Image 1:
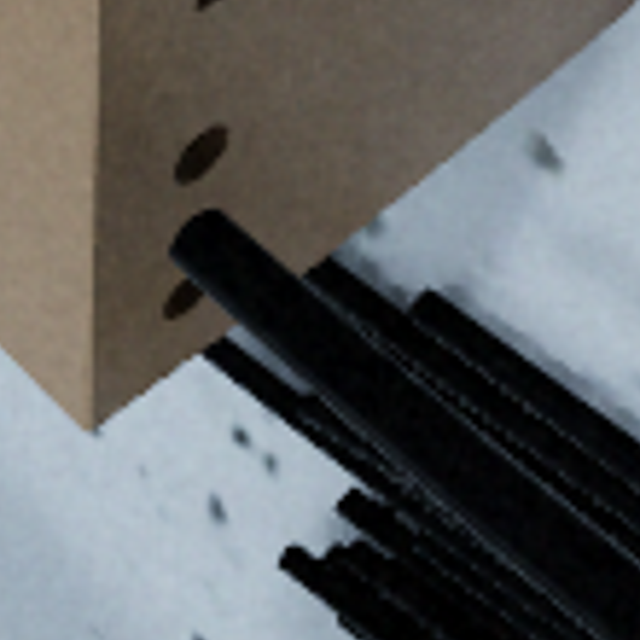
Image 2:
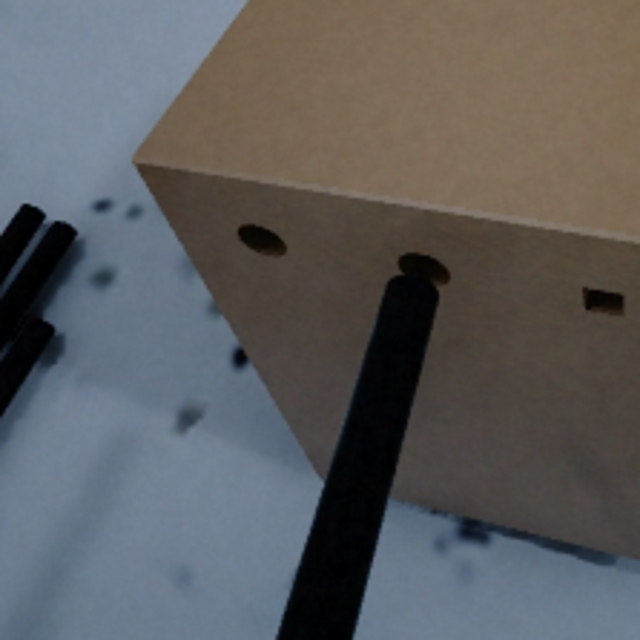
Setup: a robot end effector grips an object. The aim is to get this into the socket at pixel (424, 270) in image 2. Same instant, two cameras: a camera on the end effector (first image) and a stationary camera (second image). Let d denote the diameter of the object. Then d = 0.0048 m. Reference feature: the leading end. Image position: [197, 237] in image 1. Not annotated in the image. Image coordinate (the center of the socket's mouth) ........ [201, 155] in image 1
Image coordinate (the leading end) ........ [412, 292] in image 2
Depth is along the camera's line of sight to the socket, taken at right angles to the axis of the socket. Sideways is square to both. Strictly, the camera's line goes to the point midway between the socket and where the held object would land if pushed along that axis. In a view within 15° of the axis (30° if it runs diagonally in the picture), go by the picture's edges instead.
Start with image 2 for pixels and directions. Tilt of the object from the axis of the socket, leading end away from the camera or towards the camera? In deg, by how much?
7 degrees away

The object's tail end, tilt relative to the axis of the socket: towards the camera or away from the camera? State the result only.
Towards
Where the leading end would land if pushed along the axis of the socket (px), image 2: [435, 233]
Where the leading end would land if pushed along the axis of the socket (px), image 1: [134, 181]

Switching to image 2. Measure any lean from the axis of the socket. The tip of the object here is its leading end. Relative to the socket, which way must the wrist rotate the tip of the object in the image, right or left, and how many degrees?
Right, 5 degrees

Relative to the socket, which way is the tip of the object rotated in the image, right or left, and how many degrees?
Left, 5 degrees
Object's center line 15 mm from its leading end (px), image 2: [365, 457]

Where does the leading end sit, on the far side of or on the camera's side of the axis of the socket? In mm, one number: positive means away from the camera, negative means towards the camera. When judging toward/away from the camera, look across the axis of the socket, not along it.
-6.9

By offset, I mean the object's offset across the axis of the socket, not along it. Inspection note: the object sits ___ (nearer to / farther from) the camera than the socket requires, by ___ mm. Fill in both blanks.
Nearer to, 6.9 mm
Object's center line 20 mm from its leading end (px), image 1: [405, 420]
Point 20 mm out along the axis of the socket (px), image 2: [343, 472]
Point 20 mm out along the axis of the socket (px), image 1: [408, 328]

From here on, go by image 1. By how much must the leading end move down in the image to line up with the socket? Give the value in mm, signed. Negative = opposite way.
-4.5

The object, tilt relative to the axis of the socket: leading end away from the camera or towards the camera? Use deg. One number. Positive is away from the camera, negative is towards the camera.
9

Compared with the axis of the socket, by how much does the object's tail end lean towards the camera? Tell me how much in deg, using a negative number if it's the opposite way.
9
